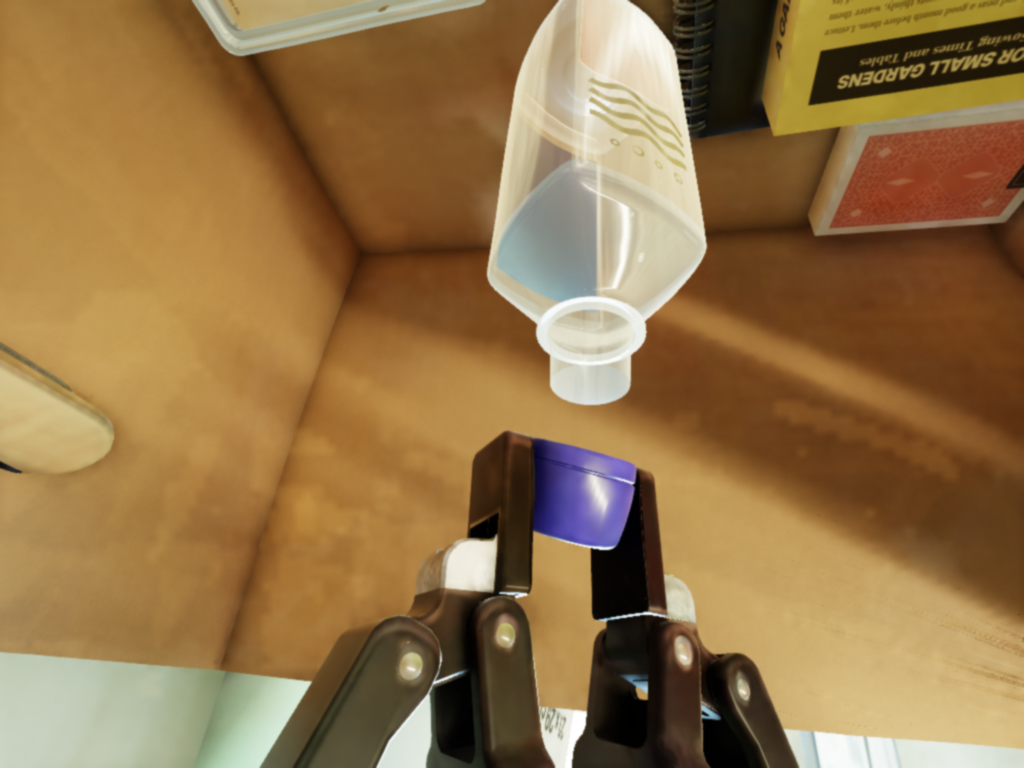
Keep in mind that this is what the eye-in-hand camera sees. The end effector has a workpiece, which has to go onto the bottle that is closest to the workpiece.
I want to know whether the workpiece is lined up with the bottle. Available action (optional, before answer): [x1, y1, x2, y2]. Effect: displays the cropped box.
[390, 320, 690, 620]
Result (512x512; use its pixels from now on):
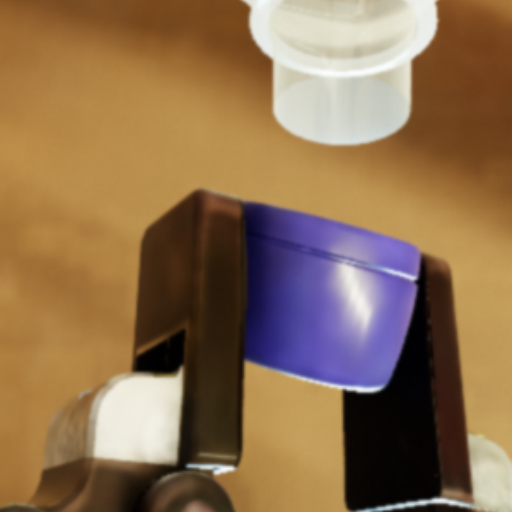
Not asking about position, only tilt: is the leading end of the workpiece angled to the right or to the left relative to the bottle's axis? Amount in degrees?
Right, 13 deg
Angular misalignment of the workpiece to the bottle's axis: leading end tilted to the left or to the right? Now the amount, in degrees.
Right, 13 deg
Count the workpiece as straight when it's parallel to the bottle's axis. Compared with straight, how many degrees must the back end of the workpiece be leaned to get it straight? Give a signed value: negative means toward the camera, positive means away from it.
-20°
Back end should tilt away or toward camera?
toward
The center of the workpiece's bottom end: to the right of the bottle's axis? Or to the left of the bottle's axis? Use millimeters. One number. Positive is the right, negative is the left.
-2.2
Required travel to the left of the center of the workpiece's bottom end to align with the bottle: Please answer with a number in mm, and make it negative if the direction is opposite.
-2.2
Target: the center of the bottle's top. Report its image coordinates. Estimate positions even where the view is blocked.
[340, 112]
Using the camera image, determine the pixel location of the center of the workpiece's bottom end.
[325, 224]
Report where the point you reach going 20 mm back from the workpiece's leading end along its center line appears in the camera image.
[294, 351]
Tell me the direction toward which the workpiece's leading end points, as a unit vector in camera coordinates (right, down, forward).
[0.26, -0.95, 0.15]
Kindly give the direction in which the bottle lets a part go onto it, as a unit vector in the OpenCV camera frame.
[0.09, -0.85, 0.52]
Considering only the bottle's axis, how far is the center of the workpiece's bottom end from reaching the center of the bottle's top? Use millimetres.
20.6 mm
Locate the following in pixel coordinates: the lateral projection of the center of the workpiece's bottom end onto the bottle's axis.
[340, 225]
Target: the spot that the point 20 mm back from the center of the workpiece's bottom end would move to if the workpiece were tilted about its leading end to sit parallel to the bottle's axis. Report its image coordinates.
[323, 352]
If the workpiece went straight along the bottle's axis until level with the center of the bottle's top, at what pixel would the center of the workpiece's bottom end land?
[327, 111]
